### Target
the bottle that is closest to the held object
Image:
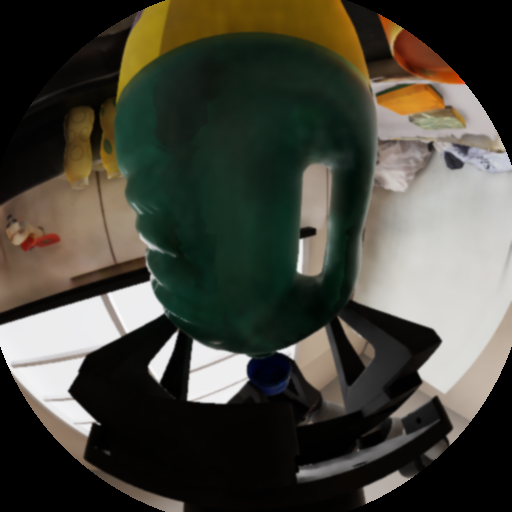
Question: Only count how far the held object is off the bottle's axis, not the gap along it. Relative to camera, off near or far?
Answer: Near

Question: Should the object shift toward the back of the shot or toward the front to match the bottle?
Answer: Toward the back

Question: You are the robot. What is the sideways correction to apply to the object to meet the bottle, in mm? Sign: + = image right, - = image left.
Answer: -5.6 mm
